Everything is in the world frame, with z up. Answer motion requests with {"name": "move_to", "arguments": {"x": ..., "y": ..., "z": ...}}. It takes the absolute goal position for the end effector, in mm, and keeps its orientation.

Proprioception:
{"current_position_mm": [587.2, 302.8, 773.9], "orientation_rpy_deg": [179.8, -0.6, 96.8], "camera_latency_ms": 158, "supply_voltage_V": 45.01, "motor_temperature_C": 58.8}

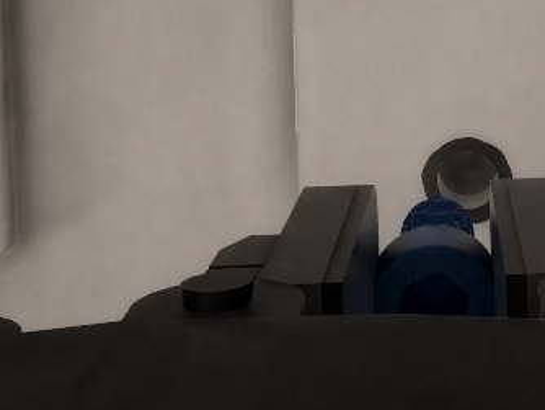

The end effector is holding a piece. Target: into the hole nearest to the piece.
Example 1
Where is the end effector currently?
[587.2, 302.8, 773.9]
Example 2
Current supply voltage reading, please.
45.01 V
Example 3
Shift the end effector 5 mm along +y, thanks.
{"name": "move_to", "arguments": {"x": 587.2, "y": 307.8, "z": 773.9}}
